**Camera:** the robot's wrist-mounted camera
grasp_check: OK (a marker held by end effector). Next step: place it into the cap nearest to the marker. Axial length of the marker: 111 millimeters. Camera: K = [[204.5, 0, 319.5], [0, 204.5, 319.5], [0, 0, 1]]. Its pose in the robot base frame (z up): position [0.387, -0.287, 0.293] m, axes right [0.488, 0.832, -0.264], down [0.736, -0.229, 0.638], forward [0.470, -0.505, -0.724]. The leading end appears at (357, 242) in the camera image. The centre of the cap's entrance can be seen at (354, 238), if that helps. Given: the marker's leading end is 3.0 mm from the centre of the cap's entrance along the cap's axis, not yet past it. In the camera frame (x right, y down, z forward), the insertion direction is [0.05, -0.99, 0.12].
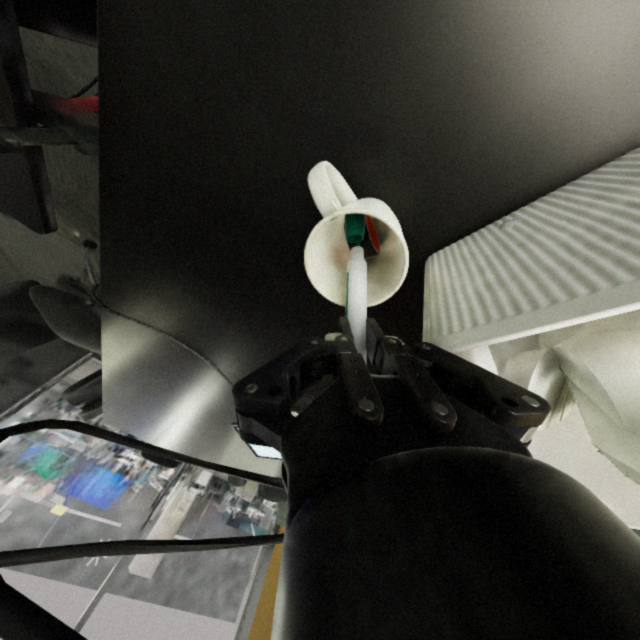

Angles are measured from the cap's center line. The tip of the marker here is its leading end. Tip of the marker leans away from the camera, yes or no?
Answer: Yes
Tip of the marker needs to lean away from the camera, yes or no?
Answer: No
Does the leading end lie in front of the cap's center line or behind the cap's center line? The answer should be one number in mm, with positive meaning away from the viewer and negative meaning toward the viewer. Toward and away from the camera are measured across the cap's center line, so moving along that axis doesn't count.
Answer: +2
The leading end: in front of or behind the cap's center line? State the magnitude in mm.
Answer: 2 mm behind
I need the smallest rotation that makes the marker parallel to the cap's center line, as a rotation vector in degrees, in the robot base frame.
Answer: [3, 5, -1]
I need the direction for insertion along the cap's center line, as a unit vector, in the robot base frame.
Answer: [-0.65, 0.21, -0.73]
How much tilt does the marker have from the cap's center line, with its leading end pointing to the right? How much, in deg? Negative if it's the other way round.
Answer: -0.8
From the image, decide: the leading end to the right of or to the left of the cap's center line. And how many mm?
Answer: 2 mm right
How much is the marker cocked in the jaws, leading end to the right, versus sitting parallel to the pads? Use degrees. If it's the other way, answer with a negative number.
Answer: +0.8
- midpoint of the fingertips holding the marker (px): (355, 328)
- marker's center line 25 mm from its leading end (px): (356, 267)
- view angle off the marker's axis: 56.5°
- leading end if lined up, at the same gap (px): (354, 241)
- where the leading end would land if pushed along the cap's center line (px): (357, 239)
